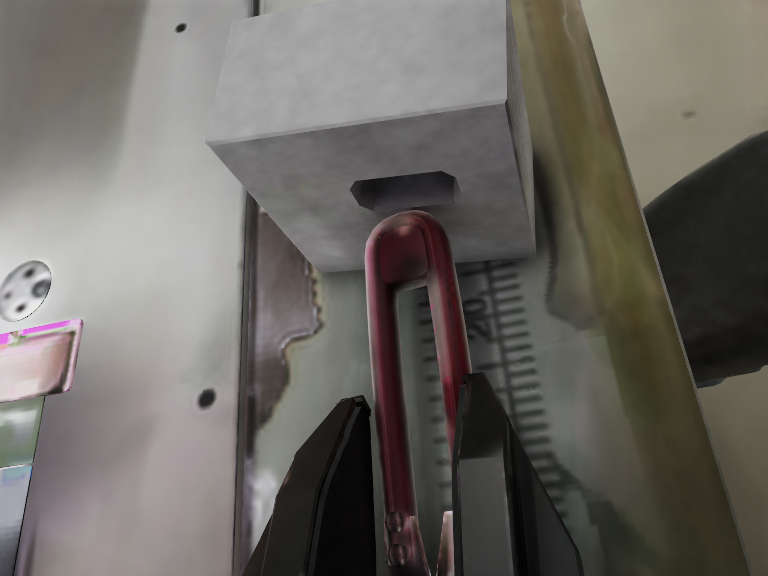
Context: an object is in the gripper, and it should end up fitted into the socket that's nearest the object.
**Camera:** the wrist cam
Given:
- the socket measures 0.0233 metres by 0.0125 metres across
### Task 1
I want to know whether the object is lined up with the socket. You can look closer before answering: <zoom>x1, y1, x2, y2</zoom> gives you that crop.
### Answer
<zoom>200, 90, 610, 500</zoom>
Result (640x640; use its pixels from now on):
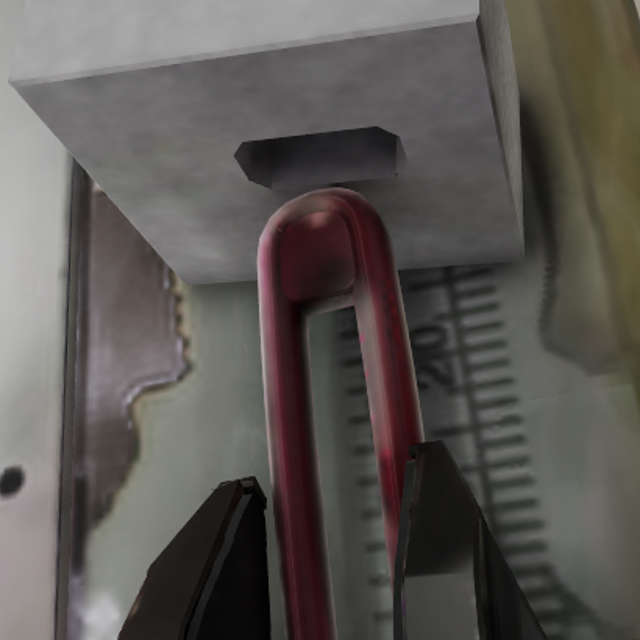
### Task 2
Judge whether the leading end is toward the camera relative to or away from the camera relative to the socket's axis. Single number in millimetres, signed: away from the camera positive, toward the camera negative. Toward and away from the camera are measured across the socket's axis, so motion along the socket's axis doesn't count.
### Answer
+6
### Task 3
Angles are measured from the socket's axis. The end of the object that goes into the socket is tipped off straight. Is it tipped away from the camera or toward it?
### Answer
toward
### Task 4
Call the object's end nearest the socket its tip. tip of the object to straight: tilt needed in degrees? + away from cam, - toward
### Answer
+3°
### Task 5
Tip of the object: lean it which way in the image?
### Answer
Right
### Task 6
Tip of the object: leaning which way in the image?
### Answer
Left
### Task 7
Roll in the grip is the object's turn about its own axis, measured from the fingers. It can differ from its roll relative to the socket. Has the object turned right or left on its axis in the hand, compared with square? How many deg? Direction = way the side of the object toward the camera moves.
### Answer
left, 6°
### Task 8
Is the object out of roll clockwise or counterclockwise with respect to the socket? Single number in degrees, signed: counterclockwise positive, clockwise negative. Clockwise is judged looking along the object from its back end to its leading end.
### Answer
+7
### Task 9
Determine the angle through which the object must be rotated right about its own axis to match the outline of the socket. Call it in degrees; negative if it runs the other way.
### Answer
+7
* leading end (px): x=318, y=197
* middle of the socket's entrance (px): x=320, y=159
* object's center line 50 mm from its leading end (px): x=355, y=554
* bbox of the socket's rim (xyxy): [233, 126, 409, 189]
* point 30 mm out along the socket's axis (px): x=307, y=362
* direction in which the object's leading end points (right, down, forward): [-0.08, -0.93, 0.36]
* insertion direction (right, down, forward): [0.07, -0.91, 0.41]
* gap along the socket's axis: 2 mm
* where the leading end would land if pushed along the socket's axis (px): x=319, y=183
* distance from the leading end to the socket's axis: 6 mm
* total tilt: 9°
